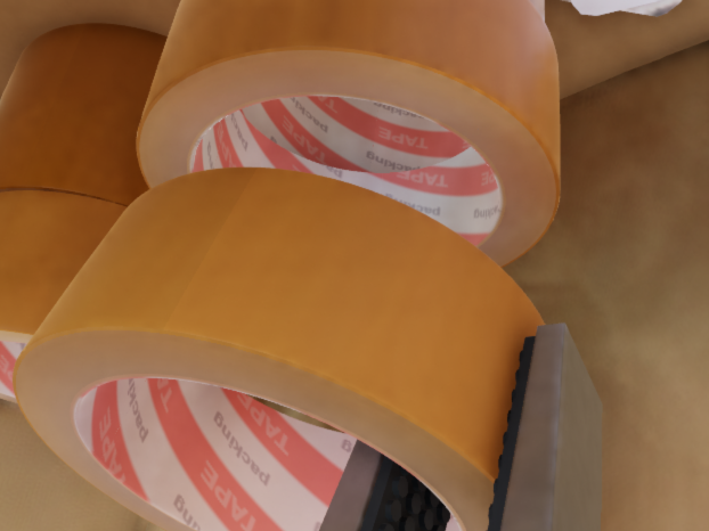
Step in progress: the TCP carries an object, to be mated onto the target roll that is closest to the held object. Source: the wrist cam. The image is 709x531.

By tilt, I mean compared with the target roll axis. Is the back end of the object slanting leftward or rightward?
It slants leftward.
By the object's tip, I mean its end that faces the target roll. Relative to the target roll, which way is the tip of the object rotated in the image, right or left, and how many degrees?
Right, 11 degrees
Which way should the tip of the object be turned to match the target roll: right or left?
Left
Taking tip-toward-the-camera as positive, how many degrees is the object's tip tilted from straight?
-13 degrees
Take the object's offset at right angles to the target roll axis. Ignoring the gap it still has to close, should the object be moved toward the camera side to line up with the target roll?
No
